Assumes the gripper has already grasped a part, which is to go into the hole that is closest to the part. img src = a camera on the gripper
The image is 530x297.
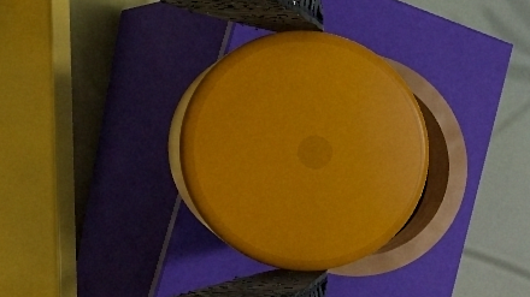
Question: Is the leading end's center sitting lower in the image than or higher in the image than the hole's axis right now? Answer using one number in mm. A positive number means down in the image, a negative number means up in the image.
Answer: -1.3
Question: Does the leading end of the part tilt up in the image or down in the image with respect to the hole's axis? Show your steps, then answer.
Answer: Leading end at [283, 150]
30 mm back along its center line: [308, 152]
If it were straight, that would be at [303, 141]
The difference has a component of 9.8 px down in the image
At about 4.32 px/mm, that's 9.8 / 4.32 = 2.3 mm
Its back end leans asin(2.3 / 30) = 4° that way, so its leading end points up in the image
Final answer: Up
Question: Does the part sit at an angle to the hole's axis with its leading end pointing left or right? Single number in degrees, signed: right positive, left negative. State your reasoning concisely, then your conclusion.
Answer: Leading end at [283, 150]
30 mm back along its center line: [308, 152]
If it were straight, that would be at [303, 141]
The difference has a component of 5.6 px right
At about 4.54 px/mm, that's 5.6 / 4.54 = 1.2 mm
Its back end leans asin(1.2 / 30) = 2° that way, so its leading end points left
Final answer: -2
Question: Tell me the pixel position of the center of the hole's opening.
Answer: [360, 164]
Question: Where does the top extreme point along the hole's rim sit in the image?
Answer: [360, 72]
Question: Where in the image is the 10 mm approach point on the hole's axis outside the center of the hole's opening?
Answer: [368, 162]
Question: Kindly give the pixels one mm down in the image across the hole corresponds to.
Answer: 3.3
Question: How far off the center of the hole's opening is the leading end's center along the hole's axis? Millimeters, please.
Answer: Hard to tell when looking along the axis: roughly 17 to 45 mm. A look from the side would settle it.
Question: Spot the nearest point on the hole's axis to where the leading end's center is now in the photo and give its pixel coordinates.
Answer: [383, 158]
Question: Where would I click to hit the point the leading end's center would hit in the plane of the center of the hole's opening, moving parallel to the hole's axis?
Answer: [269, 157]
